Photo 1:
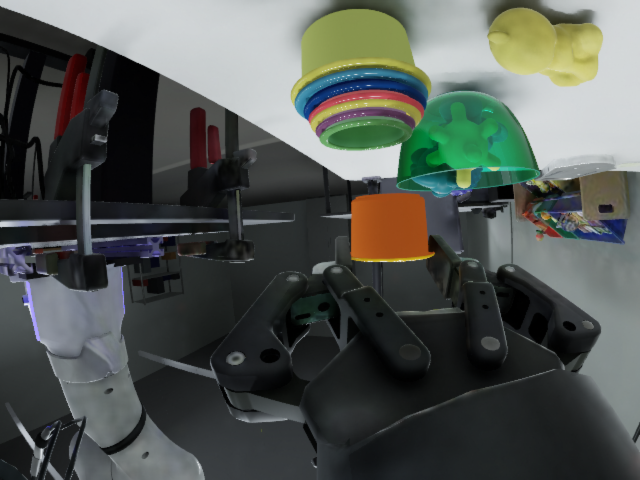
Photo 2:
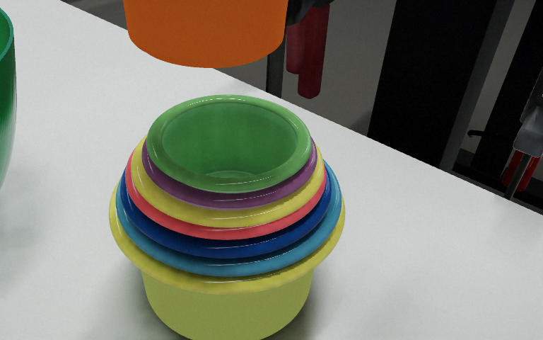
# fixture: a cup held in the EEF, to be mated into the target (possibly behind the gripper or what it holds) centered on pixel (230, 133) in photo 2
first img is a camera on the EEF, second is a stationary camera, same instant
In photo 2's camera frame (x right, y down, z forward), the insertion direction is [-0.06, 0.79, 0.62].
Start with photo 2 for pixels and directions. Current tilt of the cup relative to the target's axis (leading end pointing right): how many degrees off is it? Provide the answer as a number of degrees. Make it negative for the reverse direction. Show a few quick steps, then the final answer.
Leading end at [207, 40]
10 mm back along its center line: [207, 3]
If it were straight, that would be at [206, 4]
The difference has a component of 0.3 px right
At about 3.81 px/mm, that's 0.3 / 3.81 = 0.1 mm
Its back end leans asin(0.1 / 10) = 1° that way, so its leading end points left
=> -1
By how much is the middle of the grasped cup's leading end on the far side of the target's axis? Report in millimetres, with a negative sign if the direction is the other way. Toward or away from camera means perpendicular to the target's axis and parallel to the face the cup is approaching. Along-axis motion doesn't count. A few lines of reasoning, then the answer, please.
Photo 2: leading end at [207, 40], target at [230, 133]
Photo 1: leading end at [387, 196], target at [366, 139]
Let g be the gap along the axis, d the offset away from photo 2's camera, and s the offset to the right in photo 2
s ≈ -6.7 mm
In photo 2 it looks 25.5 mm out along the axis: 0.83 g + 0.56 d + 0.01 s = 25.5
In photo 1 it looks 9.2 mm across the axis (right is positive): -0.63 d - 0.77 s = 9.2
Solving: g = 35.1 mm, d = -6.4 mm
=> -6.4
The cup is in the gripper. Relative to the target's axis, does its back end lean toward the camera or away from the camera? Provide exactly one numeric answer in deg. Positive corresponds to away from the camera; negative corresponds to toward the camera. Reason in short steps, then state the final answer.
If it were straight, the cup would be seen about 67° from end-on
It's seen about 69° from end-on
Its back end leans 69 - 67 = 2° away from the camera, so its leading end points toward the camera
=> 2
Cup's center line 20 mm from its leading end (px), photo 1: [389, 231]
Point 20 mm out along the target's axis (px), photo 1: [369, 171]
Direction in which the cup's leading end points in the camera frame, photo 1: [-0.04, -1.00, -0.06]
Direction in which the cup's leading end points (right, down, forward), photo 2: [-0.07, 0.81, 0.59]
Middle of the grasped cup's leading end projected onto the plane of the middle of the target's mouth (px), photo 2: [209, 144]
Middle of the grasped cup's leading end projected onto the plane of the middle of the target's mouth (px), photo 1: [382, 137]
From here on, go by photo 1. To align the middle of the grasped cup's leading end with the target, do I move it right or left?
Left
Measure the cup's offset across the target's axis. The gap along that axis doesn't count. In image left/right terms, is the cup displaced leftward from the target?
No
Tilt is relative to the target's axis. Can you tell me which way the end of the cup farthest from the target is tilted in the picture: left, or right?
Left
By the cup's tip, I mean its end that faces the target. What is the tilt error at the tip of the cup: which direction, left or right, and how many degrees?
Right, 2°
